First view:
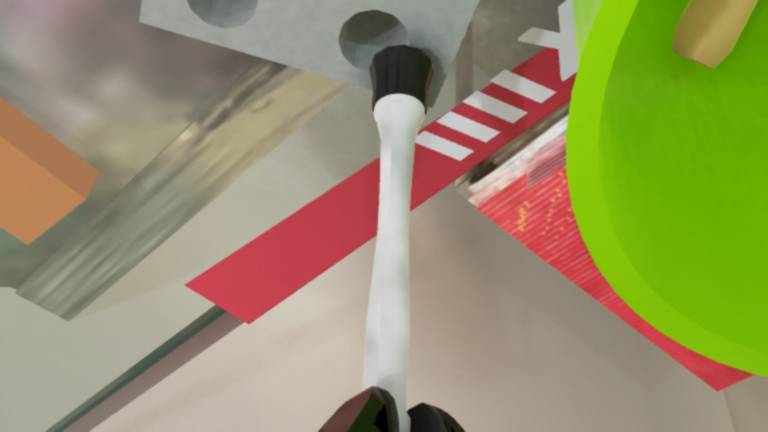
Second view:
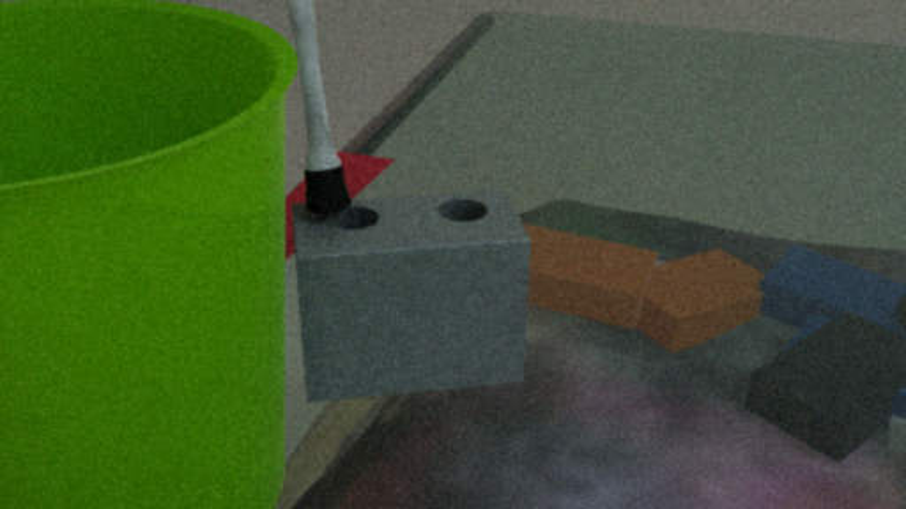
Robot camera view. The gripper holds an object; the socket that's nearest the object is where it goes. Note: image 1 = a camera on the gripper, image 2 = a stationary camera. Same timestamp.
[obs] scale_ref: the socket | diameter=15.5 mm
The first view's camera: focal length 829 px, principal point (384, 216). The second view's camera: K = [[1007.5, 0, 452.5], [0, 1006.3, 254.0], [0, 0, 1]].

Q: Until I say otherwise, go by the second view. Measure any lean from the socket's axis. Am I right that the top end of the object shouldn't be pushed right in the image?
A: No
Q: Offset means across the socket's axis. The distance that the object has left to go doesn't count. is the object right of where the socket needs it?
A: no
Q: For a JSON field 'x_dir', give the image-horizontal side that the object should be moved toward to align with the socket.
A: right
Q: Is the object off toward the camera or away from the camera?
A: away from the camera
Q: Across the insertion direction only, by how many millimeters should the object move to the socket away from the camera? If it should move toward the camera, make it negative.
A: -1.5 mm
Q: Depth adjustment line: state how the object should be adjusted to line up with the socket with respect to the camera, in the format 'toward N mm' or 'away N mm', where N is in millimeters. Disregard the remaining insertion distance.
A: toward 1.5 mm
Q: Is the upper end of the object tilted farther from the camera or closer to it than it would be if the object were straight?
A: farther
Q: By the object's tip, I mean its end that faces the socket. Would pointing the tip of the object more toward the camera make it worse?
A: Yes
